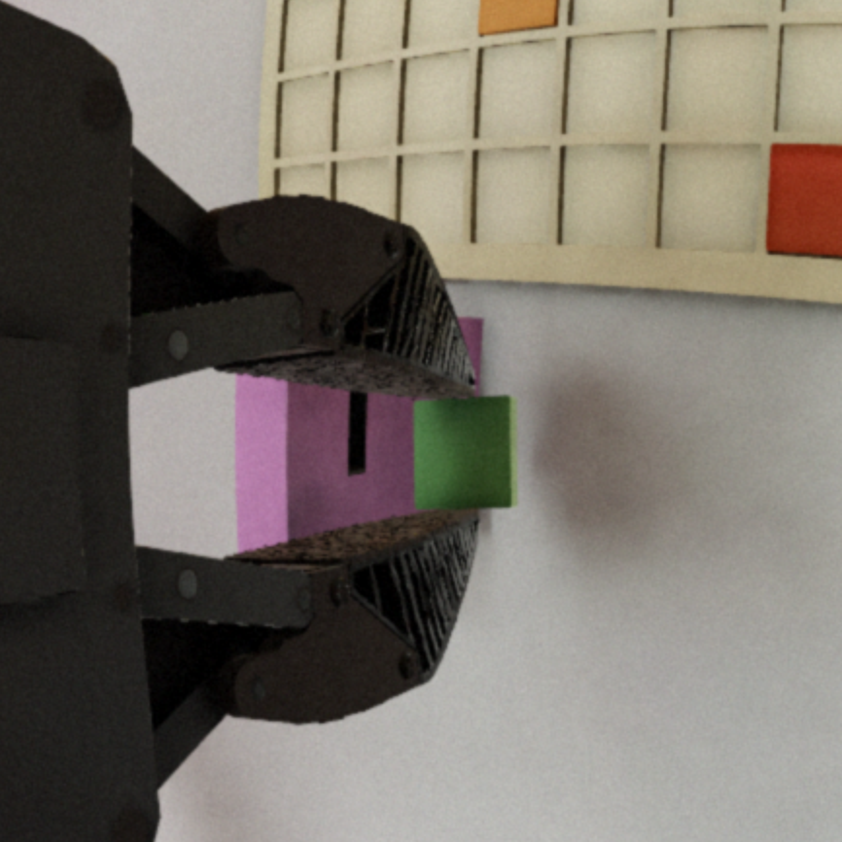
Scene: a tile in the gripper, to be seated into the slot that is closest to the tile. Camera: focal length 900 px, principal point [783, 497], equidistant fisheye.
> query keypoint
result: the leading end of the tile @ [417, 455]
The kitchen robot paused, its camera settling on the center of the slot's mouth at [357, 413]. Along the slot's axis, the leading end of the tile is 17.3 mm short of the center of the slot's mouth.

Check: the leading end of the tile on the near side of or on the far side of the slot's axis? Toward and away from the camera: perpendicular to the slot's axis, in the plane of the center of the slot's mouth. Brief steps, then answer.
Leading end at [417, 455], slot at [357, 413]
Gap along the axis ≈ 17.3 mm
Pushed straight in, it lands at [366, 446]
Its miss has a component of 14.1 px to the far side
Scale that way ≈ 2.78 px/mm
Offset = 14.1 / 2.78 = 5.1 mm
Answer: Far side
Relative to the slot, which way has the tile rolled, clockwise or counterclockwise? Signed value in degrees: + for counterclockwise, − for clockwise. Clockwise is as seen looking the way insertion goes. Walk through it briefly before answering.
Across its leading end, its midline runs from [417, 401] to [418, 509]
Matched to the slot, that would run from [413, 401] to [422, 508]
So it's rolled about 8° clockwise
Answer: -8
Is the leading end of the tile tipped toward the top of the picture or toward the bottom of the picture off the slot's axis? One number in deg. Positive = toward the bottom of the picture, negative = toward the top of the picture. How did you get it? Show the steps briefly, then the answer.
Leading end at [417, 455]
20 mm back along its center line: [492, 452]
If it were straight, that would be at [483, 466]
The difference has a component of 15.6 px toward the top of the picture
At about 4.44 px/mm, that's 15.6 / 4.44 = 3.5 mm
Its tail end leans asin(3.5 / 20) = 10° that way, so its leading end points toward the bottom of the picture
Answer: 10
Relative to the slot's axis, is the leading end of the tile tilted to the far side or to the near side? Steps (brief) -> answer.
If it were straight, the tile would be seen about 49° from end-on
It's seen about 60° from end-on
Its tail end leans 60 - 49 = 11° to the far side, so its leading end points to the near side
Answer: Near side
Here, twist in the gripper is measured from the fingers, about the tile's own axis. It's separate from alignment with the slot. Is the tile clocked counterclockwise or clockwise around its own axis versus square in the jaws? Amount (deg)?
2° clockwise
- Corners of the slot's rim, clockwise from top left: [351, 356], [368, 356], [365, 468], [348, 471]
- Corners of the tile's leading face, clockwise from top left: [413, 401], [421, 402], [422, 508], [415, 509]
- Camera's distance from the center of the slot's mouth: 22.5 cm
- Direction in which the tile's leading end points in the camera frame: [-0.99, 0.02, 0.12]
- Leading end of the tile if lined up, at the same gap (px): [409, 421]
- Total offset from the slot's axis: 9.0 mm
